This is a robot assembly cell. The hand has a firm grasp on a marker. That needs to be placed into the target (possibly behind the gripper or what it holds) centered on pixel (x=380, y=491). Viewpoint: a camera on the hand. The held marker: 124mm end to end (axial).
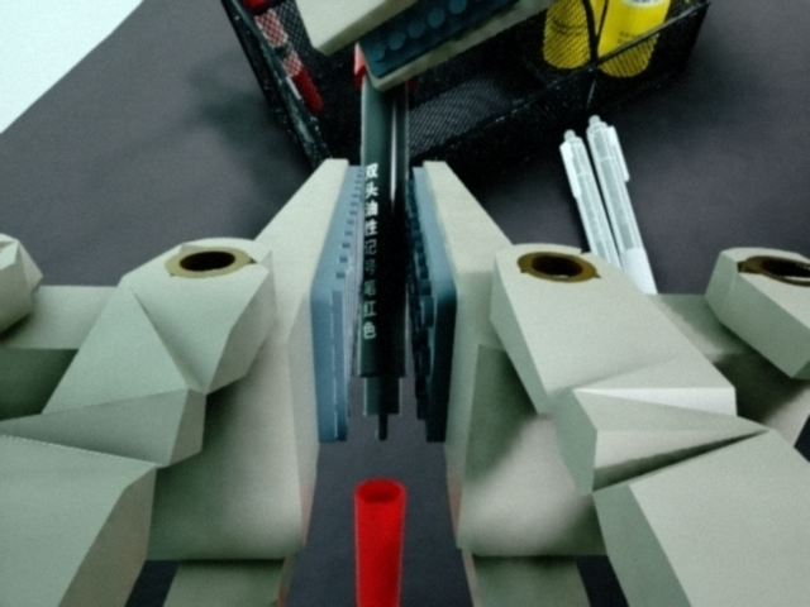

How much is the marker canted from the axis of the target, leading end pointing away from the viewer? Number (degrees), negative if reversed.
-25
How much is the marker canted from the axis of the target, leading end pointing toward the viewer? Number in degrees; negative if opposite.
25
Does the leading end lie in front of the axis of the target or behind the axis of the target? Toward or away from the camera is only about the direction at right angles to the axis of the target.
in front
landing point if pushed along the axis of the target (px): (381, 508)
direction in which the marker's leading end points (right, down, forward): [0.00, 0.96, -0.27]
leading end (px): (382, 441)
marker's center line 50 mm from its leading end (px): (384, 187)
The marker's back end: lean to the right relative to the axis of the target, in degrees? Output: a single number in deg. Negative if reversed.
-1
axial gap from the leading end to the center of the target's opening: 12.9 mm
